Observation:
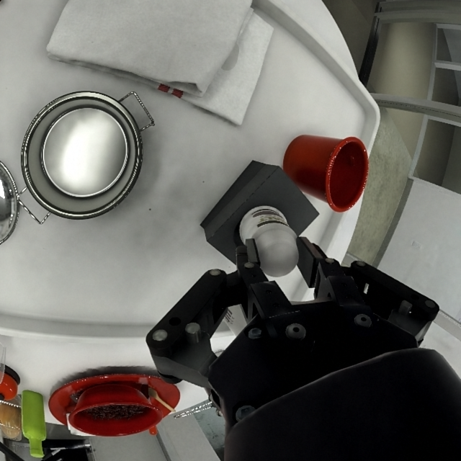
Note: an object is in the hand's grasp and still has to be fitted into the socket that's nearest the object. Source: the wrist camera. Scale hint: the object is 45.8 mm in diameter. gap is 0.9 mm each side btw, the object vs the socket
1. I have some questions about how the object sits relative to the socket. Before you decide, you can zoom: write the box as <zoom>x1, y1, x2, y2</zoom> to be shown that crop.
<zoom>200, 170, 330, 300</zoom>
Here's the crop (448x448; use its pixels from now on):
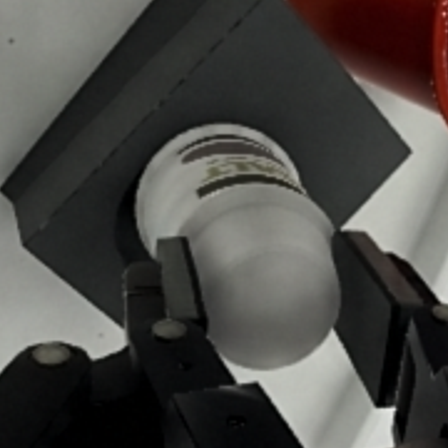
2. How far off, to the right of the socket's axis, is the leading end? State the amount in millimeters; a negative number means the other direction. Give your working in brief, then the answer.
Leading end at [219, 205], socket at [197, 226]
Gap along the axis ≈ 5.7 mm
Pushed straight in, it lands at [213, 199]
Its miss has a component of 14.1 px to the right
Scale that way ≈ 3.42 px/mm
Offset = 14.1 / 3.42 = 4.1 mm
Final answer: 4.1
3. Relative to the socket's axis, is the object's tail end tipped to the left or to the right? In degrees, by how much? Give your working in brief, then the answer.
Leading end at [219, 205]
50 mm back along its center line: [255, 275]
If it were straight, that would be at [287, 276]
The difference has a component of 31.8 px to the left
At about 4.3 px/mm, that's 31.8 / 4.3 = 7.4 mm
Its tail end leans asin(7.4 / 50) = 9° that way, so its leading end points to the right
Final answer: 9 degrees left
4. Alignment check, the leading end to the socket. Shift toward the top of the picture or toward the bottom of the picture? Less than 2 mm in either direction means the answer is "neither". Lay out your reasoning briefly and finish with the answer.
Leading end at [219, 205], socket at [197, 226]
Gap along the axis ≈ 5.7 mm
Pushed straight in, it lands at [213, 199]
Its miss has a component of 26.5 px toward the top of the picture
Scale that way ≈ 3.39 px/mm
Offset = 26.5 / 3.39 = 7.8 mm
Final answer: Down
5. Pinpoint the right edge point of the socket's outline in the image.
[276, 221]
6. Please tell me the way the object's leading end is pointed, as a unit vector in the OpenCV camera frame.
[-0.02, -0.31, 0.95]
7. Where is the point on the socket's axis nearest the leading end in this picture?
[203, 233]
